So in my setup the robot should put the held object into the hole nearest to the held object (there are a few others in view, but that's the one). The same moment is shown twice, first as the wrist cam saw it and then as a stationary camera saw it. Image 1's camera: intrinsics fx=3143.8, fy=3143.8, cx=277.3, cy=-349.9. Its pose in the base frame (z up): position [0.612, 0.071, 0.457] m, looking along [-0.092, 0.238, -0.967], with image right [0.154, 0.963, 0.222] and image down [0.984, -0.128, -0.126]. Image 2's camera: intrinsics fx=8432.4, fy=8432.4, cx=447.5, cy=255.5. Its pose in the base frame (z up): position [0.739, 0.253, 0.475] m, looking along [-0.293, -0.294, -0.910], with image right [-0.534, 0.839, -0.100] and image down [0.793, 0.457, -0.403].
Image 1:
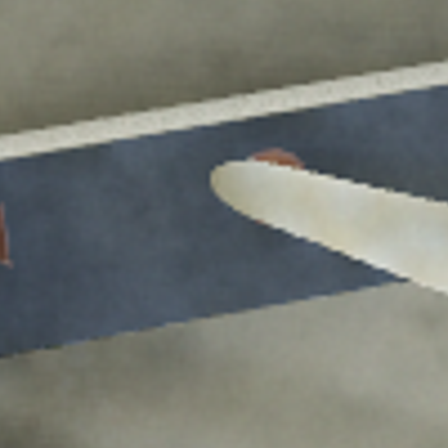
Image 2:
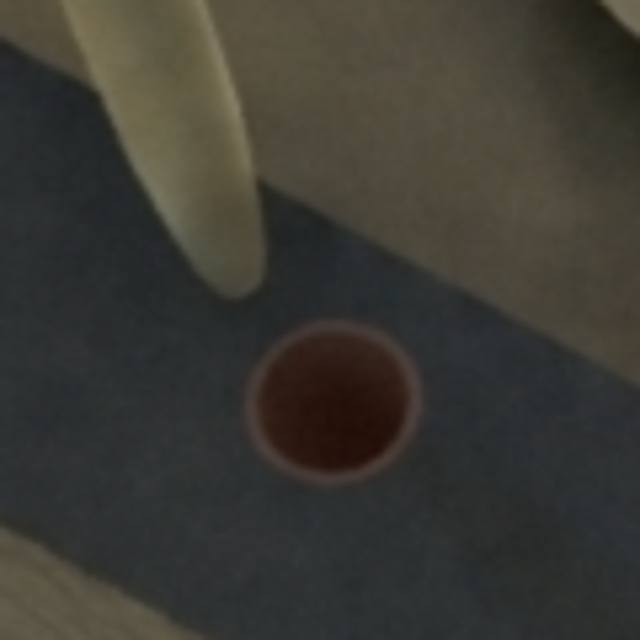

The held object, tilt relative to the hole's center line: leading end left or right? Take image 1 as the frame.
right
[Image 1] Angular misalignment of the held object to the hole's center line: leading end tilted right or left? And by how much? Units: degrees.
2° right
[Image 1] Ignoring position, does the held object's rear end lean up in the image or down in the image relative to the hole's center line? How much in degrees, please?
1° down
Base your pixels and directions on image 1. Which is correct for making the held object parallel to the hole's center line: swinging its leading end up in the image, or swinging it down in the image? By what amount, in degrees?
1° down
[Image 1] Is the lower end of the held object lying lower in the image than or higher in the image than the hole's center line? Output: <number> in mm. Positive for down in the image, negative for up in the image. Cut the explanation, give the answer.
-1.0
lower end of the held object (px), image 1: (221, 178)
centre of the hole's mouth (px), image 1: (273, 187)
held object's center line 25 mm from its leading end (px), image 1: (267, 191)
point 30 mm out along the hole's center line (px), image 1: (343, 199)
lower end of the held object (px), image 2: (237, 277)
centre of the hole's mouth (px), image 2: (333, 401)
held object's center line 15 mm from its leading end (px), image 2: (184, 134)
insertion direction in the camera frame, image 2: [0.10, 0.40, 0.91]
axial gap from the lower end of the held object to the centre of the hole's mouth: 3.0 mm
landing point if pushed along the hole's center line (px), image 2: (245, 304)
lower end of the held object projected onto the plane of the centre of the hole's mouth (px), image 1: (215, 177)
